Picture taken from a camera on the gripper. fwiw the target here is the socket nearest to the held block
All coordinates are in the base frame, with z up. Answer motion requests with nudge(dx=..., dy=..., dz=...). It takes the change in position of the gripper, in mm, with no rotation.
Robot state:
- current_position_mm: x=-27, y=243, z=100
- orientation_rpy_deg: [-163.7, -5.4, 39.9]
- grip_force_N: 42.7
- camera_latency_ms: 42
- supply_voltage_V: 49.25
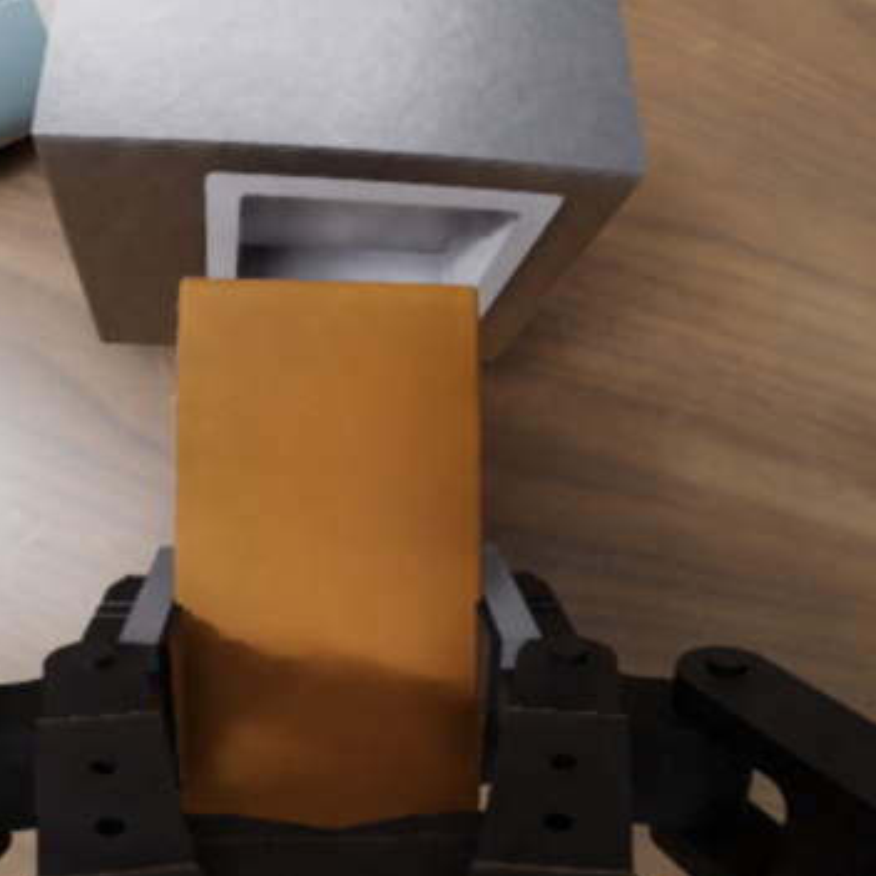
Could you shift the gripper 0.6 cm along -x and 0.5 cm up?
nudge(dx=-6, dy=0, dz=5)
